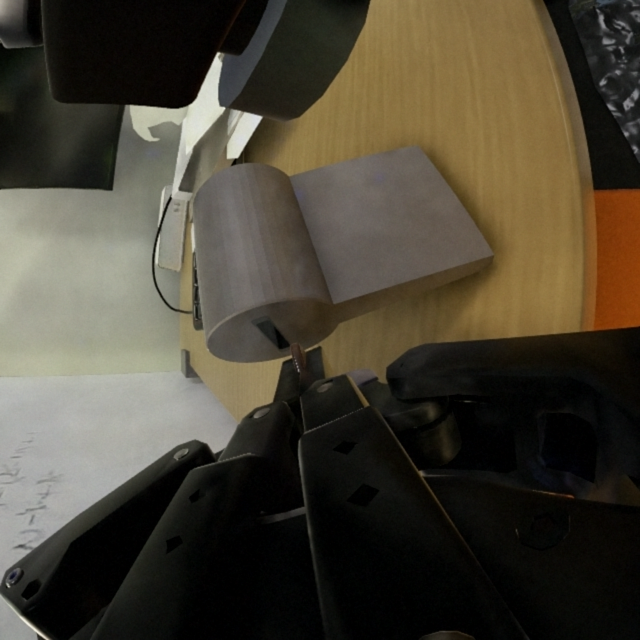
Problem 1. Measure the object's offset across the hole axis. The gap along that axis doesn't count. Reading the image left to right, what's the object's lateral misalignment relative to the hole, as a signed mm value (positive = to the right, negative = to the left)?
+7 mm
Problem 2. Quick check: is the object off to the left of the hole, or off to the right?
It's off to the right.
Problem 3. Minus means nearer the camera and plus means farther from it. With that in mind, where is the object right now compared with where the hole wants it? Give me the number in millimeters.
+3 mm
